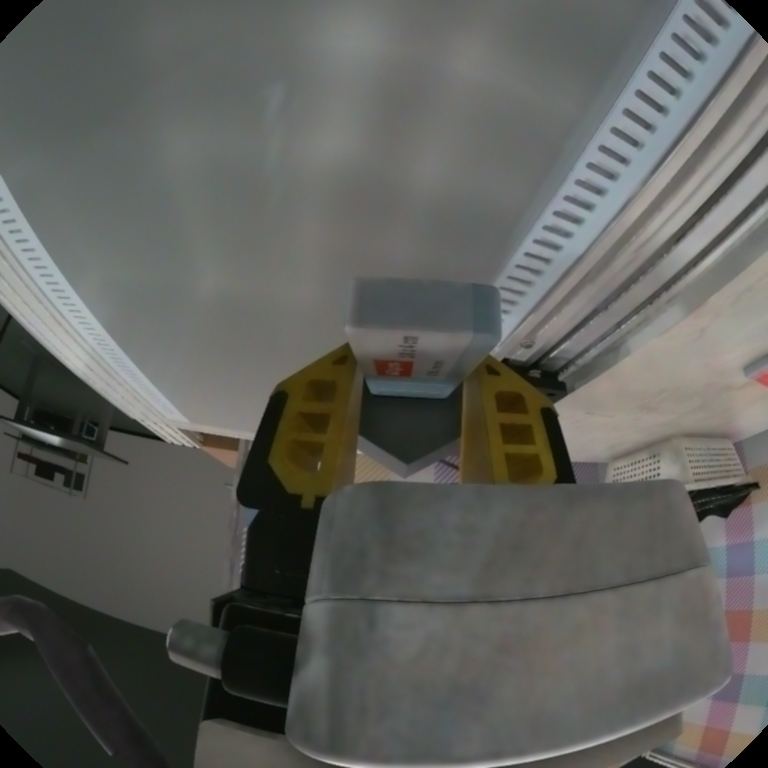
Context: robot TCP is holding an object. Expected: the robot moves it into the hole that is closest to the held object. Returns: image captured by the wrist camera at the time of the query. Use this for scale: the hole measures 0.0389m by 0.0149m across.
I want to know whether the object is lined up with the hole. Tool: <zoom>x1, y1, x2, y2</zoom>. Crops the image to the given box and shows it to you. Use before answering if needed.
<zoom>170, 160, 520, 510</zoom>
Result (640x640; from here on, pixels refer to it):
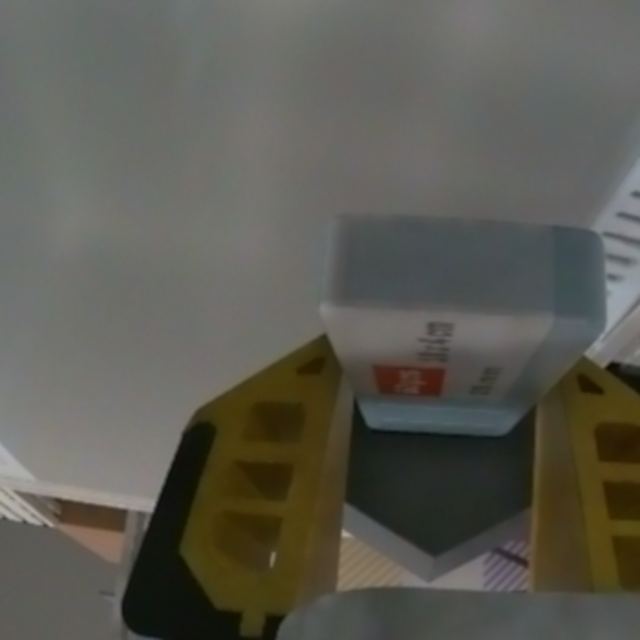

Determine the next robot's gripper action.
Swing the object's rear end 14.0° to the far side, pivoting on its leading end. Then guide it straight in.

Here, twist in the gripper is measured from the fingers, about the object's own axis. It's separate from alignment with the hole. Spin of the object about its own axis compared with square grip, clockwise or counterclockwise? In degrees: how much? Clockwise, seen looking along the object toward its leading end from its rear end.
clockwise, 0.2°
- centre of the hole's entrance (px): (438, 410)
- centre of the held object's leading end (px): (438, 407)
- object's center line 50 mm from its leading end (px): (447, 362)
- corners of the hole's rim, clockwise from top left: (370, 383), (507, 389), (509, 438), (366, 432)
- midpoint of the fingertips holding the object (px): (447, 344)
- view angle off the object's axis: 10.6°
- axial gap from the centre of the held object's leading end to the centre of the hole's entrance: 1 mm
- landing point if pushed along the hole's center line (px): (437, 409)
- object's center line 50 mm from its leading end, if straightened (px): (449, 307)
